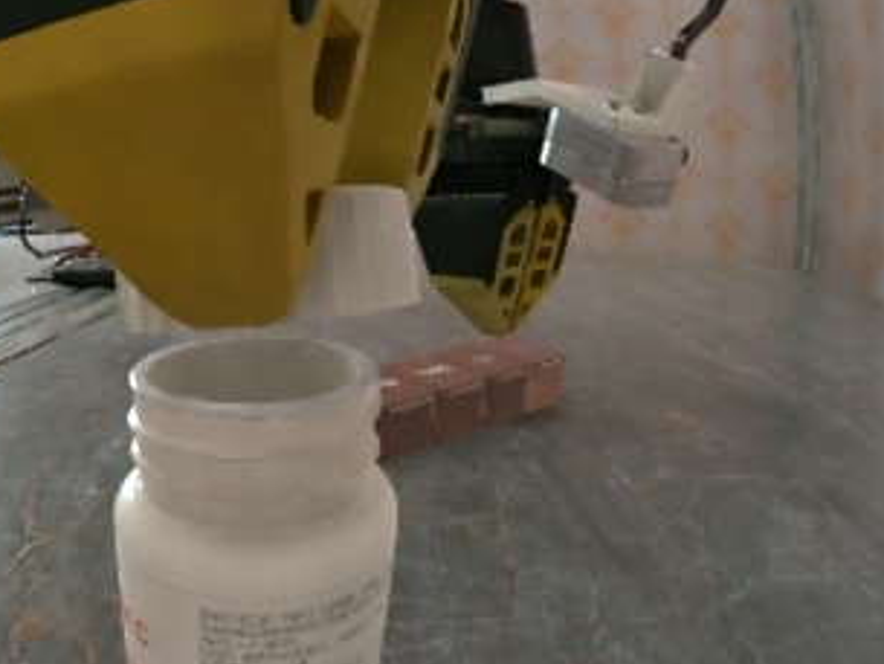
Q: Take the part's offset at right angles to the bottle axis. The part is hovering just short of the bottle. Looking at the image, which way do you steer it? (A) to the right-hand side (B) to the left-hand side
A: B
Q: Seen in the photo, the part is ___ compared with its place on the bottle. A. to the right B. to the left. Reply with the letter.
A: A
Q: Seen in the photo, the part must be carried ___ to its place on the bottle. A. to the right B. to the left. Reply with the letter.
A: B
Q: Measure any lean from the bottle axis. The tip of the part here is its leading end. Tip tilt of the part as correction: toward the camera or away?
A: As correction, the tip should be tilted 9° away from the camera.
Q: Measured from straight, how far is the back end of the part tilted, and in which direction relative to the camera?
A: 9°, away from the camera
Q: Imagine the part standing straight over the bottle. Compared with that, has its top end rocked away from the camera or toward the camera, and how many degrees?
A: Away from the camera, 9 degrees.
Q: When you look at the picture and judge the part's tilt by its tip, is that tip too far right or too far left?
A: The tip is too far right.
